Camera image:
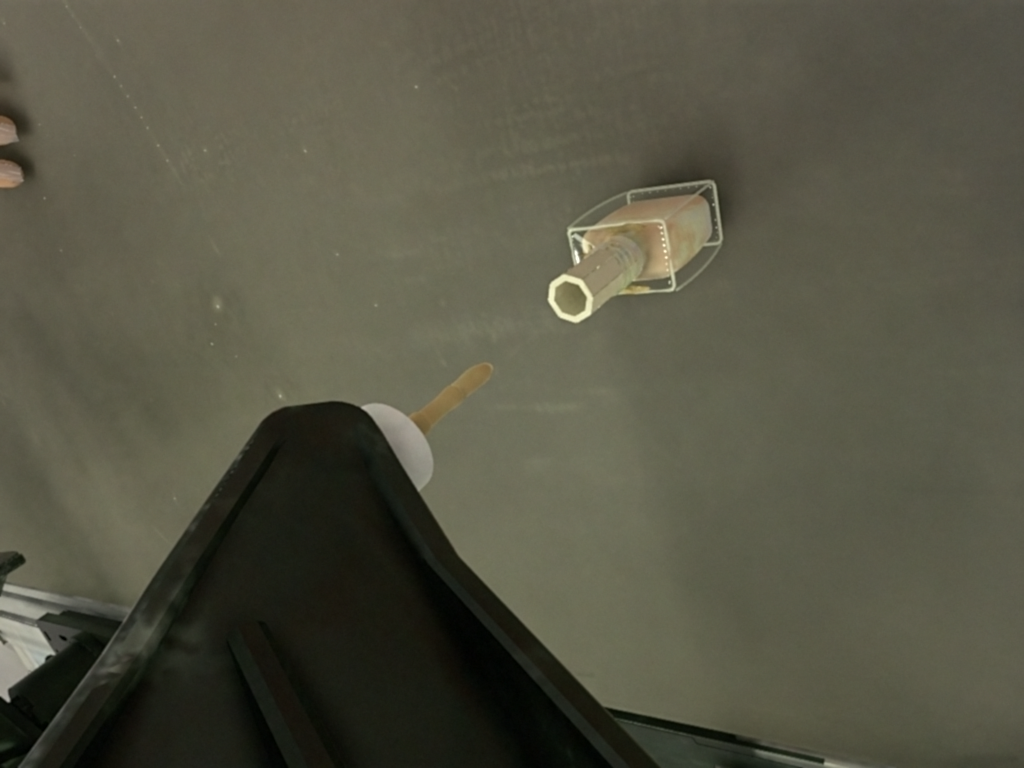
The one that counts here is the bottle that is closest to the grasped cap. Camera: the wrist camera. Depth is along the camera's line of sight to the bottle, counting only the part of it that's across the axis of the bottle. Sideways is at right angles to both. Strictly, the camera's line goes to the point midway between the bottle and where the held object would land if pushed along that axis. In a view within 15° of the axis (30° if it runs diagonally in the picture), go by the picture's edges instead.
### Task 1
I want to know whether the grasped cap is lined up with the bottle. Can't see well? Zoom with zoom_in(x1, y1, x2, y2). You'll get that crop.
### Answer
zoom_in(380, 160, 680, 460)
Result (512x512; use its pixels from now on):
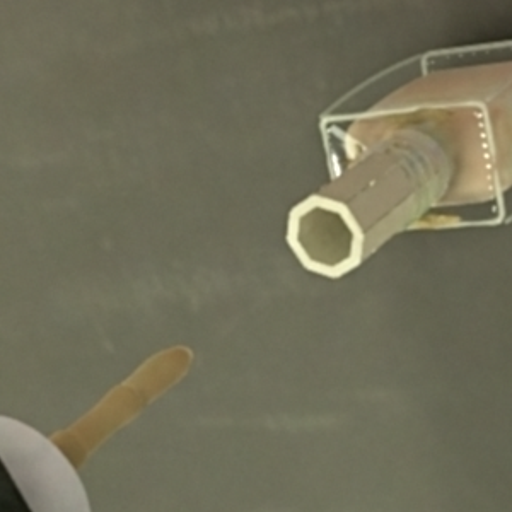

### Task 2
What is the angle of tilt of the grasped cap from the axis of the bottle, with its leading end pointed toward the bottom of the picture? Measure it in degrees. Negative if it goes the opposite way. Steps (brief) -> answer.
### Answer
Leading end at [182, 353]
20 mm back along its center line: [68, 449]
If it were straight, that would be at [65, 446]
The difference has a component of 4.1 px toward the bottom of the picture
At about 10.9 px/mm, that's 4.1 / 10.9 = 0.4 mm
Its back end leans asin(0.4 / 20) = 1° that way, so its leading end points toward the top of the picture
Answer: -1

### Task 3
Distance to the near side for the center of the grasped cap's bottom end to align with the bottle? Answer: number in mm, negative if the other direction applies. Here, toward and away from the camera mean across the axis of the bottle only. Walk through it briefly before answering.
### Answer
Leading end at [182, 353], bottle at [325, 236]
Gap along the axis ≈ 38.9 mm
Pushed straight in, it lands at [349, 220]
Its miss has a component of 29.8 px to the near side
Scale that way ≈ 6.57 px/mm
Offset = 29.8 / 6.57 = 4.5 mm
Answer: -4.5

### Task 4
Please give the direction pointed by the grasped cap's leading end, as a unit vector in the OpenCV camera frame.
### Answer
[0.50, -0.46, 0.74]

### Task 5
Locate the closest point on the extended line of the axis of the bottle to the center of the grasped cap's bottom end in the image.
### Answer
[156, 370]
